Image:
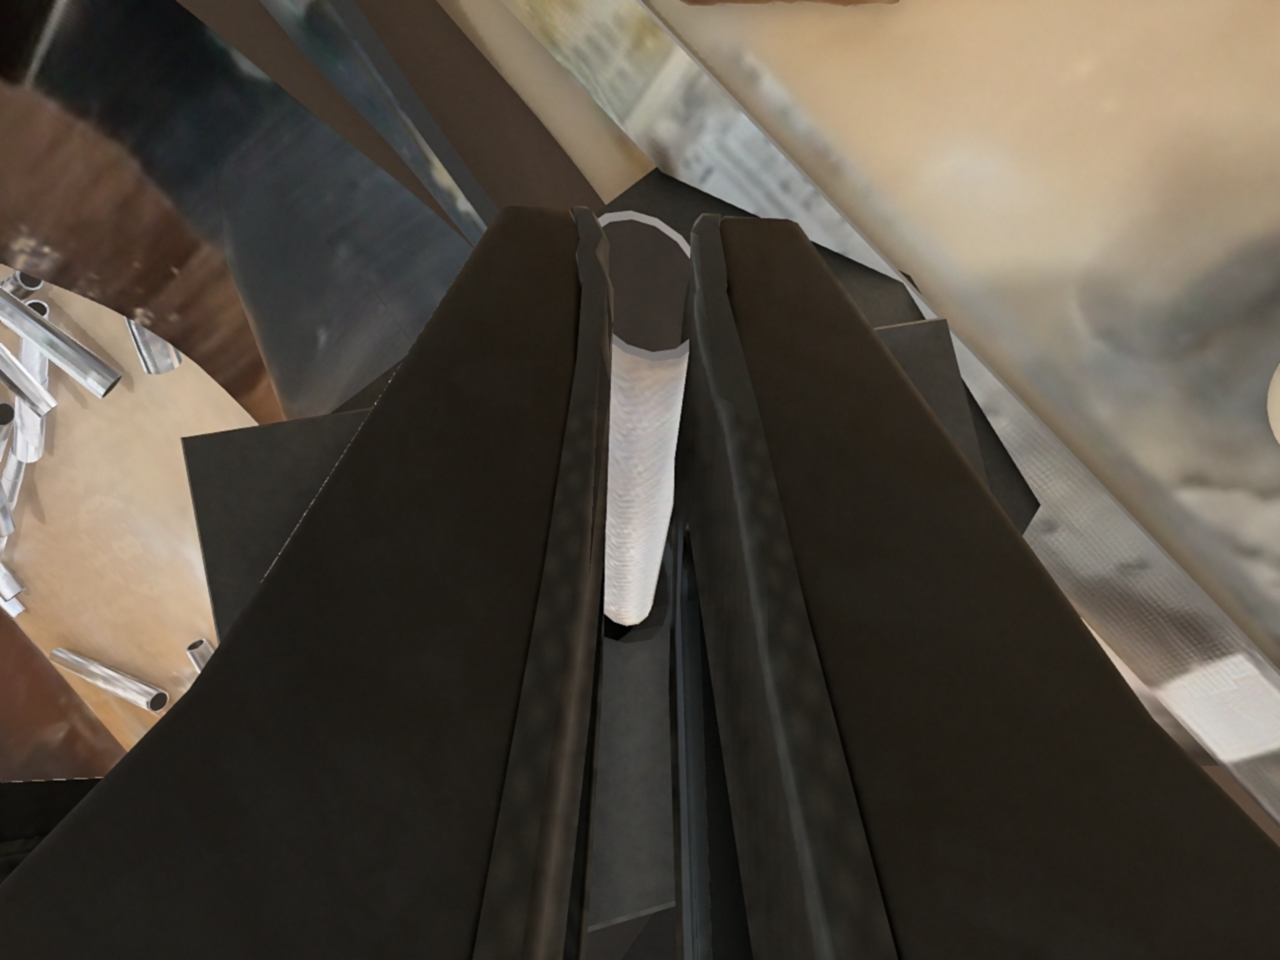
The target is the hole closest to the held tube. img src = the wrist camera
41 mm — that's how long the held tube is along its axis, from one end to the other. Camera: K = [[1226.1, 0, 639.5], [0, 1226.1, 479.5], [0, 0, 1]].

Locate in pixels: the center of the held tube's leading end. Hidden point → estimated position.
[621, 587]

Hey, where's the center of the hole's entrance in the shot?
[621, 564]

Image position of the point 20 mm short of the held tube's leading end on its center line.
[628, 476]

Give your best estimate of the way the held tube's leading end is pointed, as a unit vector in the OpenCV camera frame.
[-0.04, 0.42, 0.91]

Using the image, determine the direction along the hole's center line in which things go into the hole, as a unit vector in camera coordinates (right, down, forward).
[-0.27, 0.17, 0.95]

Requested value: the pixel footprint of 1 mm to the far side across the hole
12.2

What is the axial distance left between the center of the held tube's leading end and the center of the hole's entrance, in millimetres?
2.3 mm

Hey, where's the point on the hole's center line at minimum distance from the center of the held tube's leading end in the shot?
[629, 561]

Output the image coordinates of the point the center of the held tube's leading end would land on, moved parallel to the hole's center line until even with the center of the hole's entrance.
[614, 589]

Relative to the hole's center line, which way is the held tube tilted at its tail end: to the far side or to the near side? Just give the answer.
Near side

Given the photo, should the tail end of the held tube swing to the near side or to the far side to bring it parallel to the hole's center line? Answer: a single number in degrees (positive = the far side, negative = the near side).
7

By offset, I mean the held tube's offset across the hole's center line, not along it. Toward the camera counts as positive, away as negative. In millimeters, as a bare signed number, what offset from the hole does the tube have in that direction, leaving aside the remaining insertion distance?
1.3

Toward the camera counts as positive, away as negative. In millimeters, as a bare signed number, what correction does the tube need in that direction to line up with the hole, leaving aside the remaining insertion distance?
-1.3

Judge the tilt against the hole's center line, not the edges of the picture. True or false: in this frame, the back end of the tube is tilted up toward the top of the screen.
True
